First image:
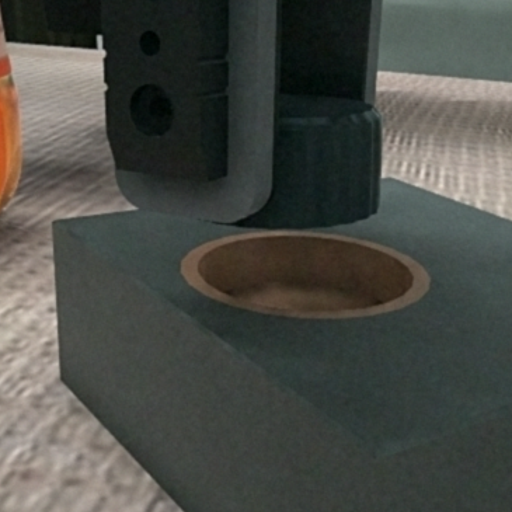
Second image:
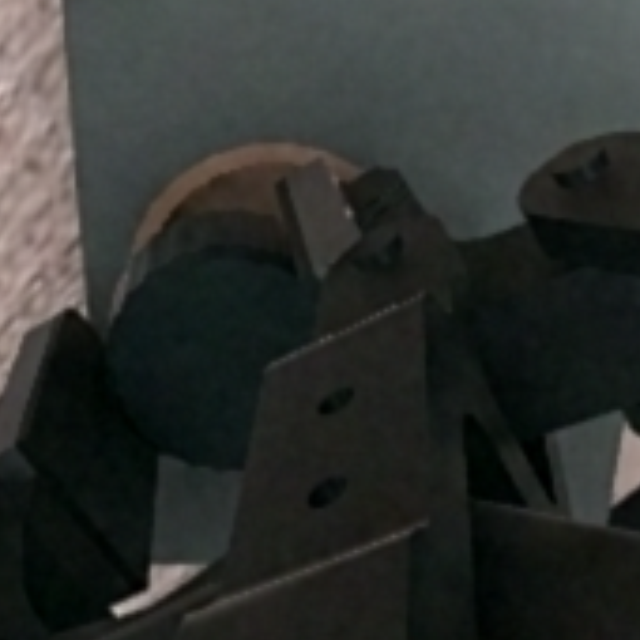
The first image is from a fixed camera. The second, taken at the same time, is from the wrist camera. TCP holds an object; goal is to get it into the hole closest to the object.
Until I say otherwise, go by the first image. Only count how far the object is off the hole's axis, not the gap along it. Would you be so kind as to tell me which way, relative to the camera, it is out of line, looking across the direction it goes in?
Toward the camera

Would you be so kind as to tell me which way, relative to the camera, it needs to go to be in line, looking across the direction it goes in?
Away from the camera

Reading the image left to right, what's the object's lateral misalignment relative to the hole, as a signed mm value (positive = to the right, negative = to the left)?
-5.0 mm

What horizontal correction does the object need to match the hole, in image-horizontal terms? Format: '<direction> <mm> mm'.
right 5.0 mm

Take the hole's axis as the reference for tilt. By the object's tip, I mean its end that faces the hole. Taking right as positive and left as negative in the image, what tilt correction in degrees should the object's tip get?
-2°

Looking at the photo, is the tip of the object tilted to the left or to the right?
To the right.

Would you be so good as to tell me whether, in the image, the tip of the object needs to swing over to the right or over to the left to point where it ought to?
It needs to swing 2° over to the left.

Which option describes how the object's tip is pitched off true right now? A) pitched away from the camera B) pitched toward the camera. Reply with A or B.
B

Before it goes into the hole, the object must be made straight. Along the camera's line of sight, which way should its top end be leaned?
Toward the camera

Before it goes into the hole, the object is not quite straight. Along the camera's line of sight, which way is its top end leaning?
Away from the camera
